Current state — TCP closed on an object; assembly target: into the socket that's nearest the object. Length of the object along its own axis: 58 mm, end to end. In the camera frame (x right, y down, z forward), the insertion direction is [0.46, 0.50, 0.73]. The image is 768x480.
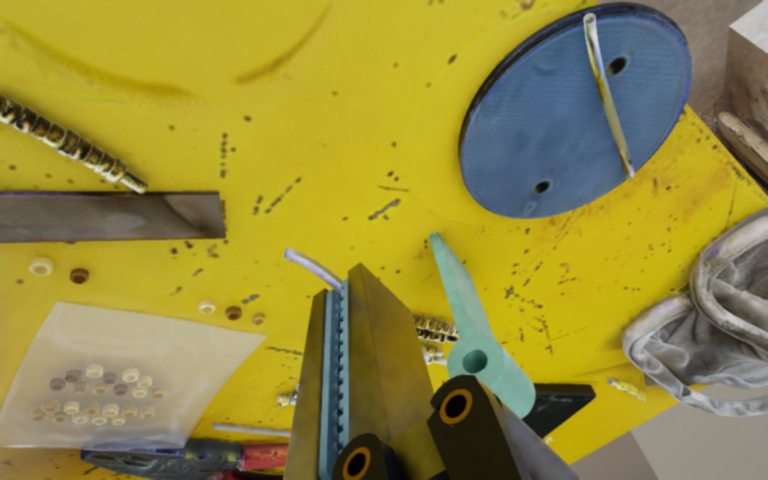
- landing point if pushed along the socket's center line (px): (456, 384)

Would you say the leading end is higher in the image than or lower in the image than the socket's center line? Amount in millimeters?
lower, 7 mm

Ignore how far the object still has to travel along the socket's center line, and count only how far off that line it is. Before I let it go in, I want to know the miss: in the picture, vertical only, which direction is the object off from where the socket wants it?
Down
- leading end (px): (427, 359)
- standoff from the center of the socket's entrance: 25 mm
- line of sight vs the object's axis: 53°

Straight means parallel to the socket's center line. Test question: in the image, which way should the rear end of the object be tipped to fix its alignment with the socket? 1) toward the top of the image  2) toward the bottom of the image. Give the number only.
2

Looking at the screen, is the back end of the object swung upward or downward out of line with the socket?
upward
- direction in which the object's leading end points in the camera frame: [0.67, 0.61, 0.43]

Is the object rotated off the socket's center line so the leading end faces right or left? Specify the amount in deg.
right, 16°
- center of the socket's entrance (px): (474, 361)
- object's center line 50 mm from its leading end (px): (310, 264)
